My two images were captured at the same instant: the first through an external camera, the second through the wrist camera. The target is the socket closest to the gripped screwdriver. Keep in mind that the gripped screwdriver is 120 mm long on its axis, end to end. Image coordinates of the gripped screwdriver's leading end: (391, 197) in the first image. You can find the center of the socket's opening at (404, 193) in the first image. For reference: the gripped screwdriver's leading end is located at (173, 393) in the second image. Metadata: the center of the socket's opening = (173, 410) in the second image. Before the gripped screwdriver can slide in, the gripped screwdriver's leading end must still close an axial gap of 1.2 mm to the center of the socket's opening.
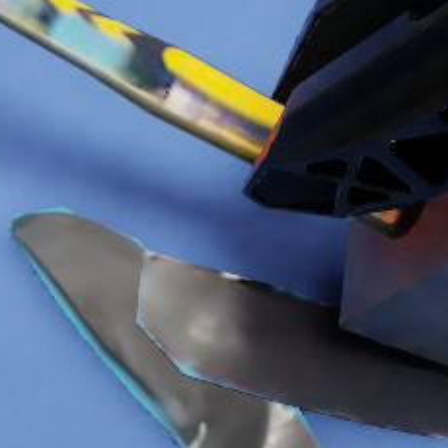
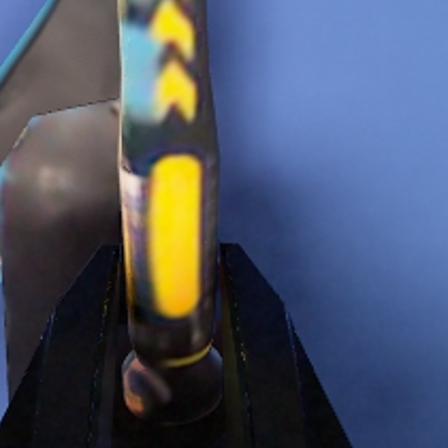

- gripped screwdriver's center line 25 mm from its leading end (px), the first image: (293, 148)
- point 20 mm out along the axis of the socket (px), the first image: (328, 154)
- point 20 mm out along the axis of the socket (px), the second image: (169, 334)
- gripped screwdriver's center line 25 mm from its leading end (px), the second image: (170, 292)
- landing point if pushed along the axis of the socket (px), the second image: (173, 397)
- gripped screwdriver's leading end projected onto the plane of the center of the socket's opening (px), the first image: (395, 199)

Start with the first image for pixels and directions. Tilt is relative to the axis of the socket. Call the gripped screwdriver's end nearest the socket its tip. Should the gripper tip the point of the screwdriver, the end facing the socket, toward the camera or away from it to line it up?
Away from it

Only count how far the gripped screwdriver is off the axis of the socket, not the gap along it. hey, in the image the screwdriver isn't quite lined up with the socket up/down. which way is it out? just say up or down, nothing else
down

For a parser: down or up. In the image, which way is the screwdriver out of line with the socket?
down

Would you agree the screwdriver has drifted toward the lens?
No

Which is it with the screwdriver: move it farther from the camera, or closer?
Move it closer to the camera, 2 mm.

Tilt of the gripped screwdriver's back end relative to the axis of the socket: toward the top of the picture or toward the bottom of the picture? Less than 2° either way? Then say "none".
none
